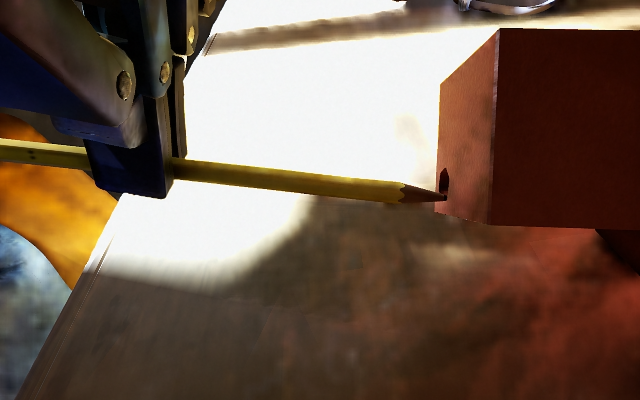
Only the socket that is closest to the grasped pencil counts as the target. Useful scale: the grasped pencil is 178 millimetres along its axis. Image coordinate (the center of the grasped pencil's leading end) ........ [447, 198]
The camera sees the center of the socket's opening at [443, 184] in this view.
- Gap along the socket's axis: 1 mm
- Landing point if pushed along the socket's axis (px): [451, 198]
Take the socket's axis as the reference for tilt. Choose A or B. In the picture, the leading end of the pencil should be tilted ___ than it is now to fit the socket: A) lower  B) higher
B
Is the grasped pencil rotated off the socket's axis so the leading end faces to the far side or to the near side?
Far side
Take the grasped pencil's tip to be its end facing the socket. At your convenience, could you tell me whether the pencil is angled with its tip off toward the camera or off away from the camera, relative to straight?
Away
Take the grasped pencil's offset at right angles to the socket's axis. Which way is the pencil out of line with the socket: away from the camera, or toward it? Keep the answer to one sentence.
It is out of line toward the camera.
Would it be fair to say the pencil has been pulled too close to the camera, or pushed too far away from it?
pulled
